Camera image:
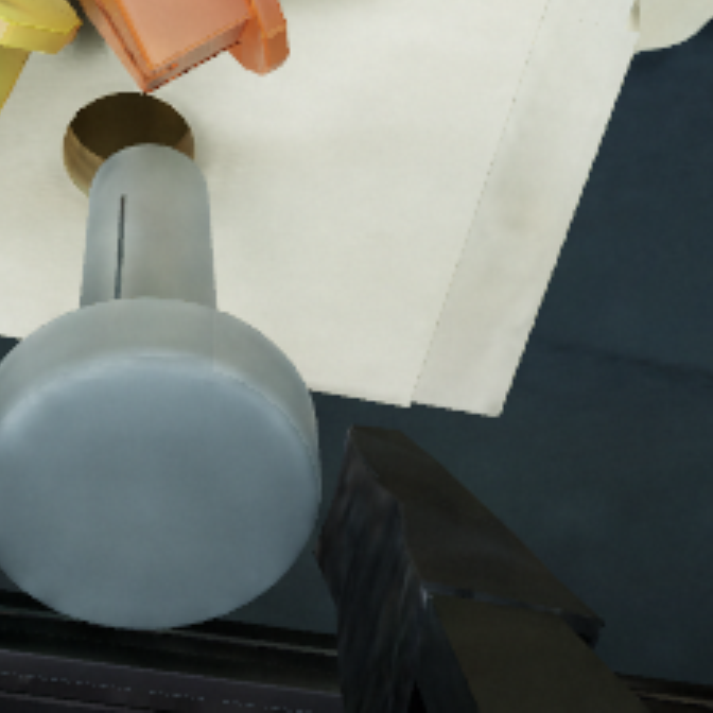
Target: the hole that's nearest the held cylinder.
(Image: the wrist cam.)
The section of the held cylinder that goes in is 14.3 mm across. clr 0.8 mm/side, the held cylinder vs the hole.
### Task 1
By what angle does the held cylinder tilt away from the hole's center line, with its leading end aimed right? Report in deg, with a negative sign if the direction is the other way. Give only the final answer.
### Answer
0
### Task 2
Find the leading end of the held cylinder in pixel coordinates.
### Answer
[149, 194]
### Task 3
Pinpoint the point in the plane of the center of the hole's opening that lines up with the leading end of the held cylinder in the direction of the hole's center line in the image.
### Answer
[149, 163]
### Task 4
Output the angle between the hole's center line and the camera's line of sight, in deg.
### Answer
28 degrees
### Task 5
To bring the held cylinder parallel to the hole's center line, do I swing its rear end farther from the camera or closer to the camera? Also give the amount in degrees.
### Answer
Closer, 1 degree
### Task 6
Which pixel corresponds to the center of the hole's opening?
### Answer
[128, 151]
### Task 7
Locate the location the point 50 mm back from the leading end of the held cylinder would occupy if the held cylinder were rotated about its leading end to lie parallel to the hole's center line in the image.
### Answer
[149, 459]
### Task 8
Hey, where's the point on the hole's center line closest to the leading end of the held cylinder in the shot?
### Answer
[128, 182]
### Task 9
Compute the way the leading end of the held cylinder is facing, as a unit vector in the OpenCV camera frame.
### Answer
[-0.02, -0.46, 0.89]
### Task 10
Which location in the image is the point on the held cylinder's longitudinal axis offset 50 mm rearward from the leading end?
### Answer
[146, 469]
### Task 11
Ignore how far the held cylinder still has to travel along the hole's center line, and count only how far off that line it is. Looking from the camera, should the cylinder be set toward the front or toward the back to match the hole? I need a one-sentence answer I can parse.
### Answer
It should be set toward the front.
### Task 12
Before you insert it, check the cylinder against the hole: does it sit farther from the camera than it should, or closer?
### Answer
Farther
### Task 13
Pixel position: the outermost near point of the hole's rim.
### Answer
[129, 91]
